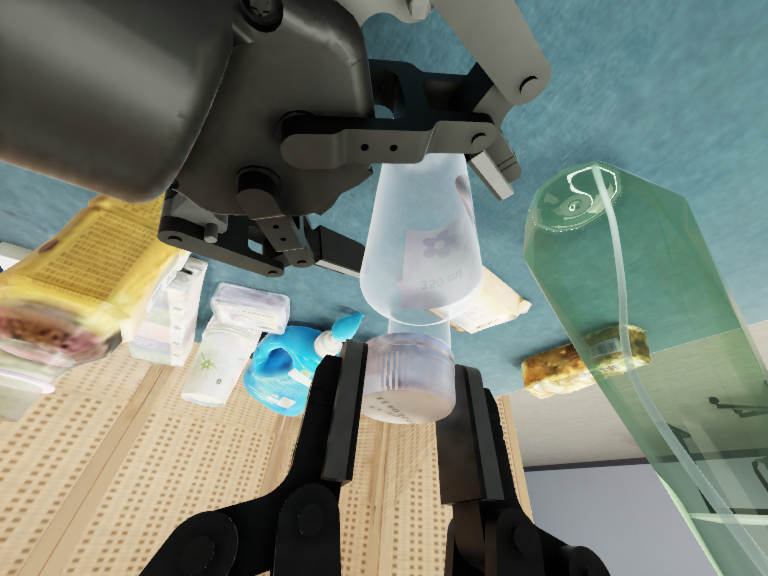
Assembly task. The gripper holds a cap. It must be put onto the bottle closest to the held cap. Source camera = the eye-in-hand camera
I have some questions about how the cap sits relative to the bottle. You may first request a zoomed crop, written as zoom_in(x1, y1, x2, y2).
zoom_in(320, 210, 520, 410)
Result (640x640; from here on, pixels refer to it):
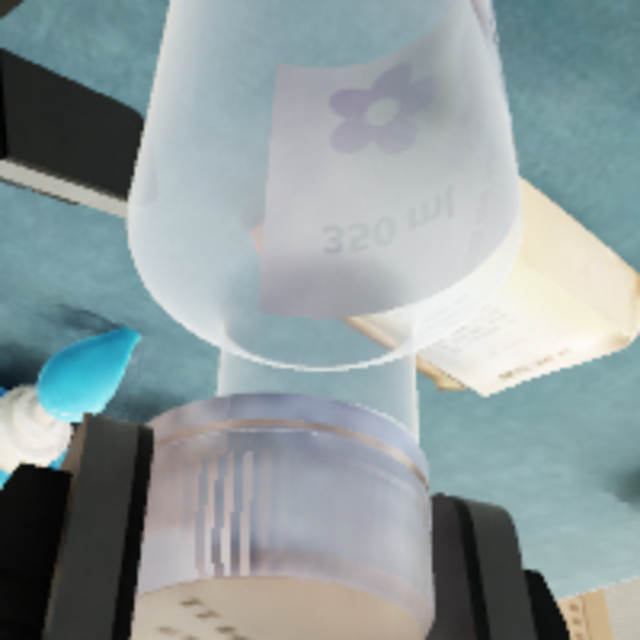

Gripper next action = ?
Tilt the cap's tail end 3° away from the camera, pivoting on its leading end. Move the cap 5 mm right and 10 mm away from the camera. Then guide it straight on.

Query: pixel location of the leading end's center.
(273, 474)

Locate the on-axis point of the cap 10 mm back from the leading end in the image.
(272, 562)

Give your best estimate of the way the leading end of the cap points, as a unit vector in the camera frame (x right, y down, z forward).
[0.06, -0.75, 0.66]

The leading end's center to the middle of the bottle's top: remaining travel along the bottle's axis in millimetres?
8 mm

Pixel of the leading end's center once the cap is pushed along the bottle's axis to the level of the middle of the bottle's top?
(275, 409)
